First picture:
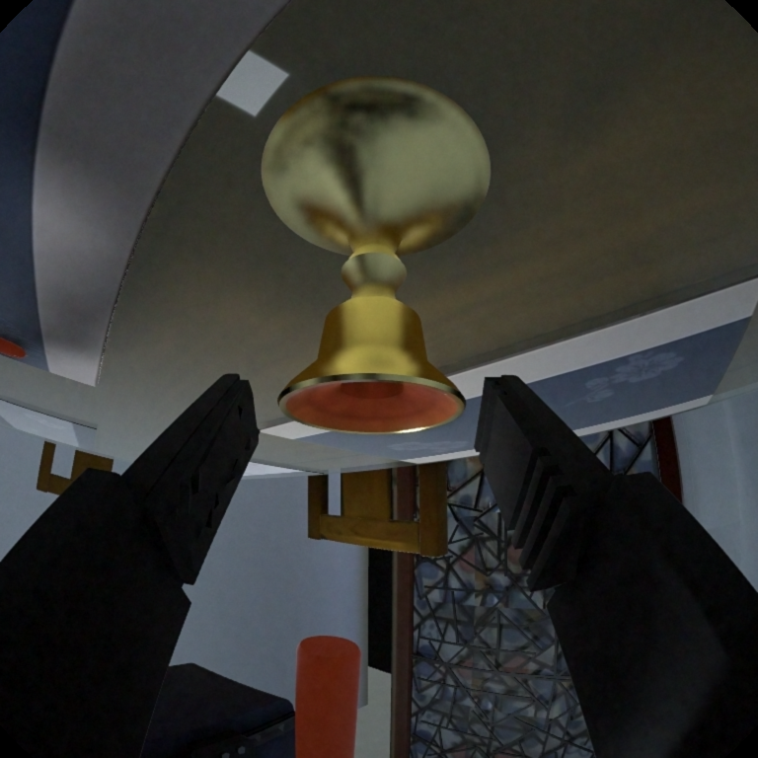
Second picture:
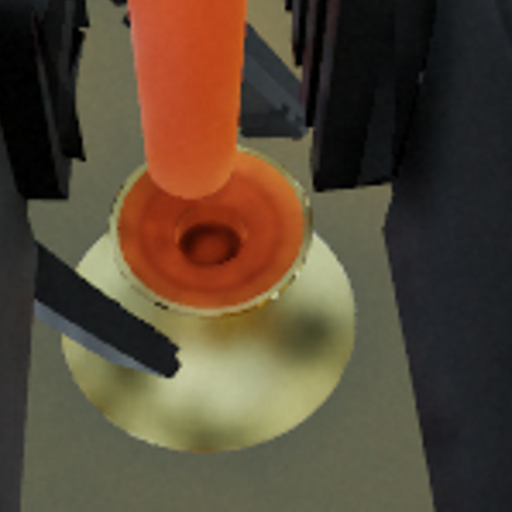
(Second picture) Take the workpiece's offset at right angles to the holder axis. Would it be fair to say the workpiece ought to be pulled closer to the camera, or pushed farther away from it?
pushed
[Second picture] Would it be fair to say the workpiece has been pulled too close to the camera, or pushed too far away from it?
pulled
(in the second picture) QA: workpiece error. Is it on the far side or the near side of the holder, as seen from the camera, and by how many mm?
Near side, 7 mm
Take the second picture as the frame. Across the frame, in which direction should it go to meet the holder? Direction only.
right
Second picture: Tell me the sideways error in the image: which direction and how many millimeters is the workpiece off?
Left, 3 mm
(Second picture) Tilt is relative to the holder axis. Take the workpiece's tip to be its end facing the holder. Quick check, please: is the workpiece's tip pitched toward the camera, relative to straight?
No
